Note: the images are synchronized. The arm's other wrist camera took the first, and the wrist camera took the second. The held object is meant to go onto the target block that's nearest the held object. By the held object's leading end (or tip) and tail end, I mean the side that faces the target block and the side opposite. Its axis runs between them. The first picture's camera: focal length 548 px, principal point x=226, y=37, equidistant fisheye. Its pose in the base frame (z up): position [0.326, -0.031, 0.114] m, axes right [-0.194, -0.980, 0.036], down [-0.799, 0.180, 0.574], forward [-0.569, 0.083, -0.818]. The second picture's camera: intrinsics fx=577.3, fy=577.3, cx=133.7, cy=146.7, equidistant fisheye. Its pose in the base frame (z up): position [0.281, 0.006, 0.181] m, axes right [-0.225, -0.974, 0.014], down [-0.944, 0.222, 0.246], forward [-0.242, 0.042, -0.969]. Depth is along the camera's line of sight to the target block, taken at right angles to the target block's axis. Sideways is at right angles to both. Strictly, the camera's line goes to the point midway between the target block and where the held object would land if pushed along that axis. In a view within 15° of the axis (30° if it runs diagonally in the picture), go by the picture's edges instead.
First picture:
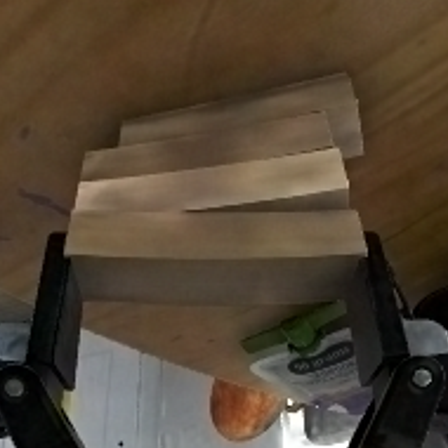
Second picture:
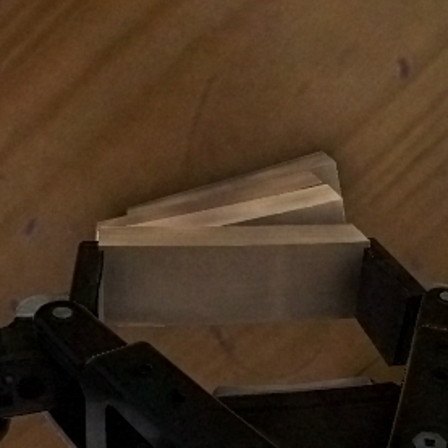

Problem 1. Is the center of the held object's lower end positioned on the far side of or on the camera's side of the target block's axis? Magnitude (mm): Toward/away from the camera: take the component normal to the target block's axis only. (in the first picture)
0 mm
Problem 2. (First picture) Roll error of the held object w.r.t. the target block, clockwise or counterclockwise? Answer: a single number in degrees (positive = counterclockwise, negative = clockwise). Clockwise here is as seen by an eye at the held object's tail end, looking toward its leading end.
-12
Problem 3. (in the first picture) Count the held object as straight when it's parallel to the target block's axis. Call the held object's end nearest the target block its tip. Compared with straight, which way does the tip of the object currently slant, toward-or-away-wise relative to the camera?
Away from the camera
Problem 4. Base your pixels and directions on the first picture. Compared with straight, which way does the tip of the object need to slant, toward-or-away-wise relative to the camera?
Toward the camera
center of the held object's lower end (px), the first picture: x=214, y=239
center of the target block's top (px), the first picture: x=214, y=234
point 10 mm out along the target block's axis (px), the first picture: x=214, y=264
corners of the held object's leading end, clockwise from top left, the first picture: x=71, y=208, x=357, y=208, x=340, y=259, x=85, y=259
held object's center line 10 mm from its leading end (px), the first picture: x=215, y=269
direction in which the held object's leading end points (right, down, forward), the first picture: [-0.04, -0.55, 0.83]
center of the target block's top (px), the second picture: x=227, y=262
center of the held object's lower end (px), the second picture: x=228, y=264
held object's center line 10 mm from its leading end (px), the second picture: x=234, y=279
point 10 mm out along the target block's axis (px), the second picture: x=232, y=277
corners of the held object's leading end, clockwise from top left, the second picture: x=99, y=225, x=352, y=223, x=342, y=296, x=100, y=301
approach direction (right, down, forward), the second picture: [-0.01, -0.25, 0.97]
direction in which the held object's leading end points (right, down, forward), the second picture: [-0.01, -0.22, 0.98]
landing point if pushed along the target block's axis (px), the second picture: x=227, y=261
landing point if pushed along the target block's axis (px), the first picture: x=214, y=233
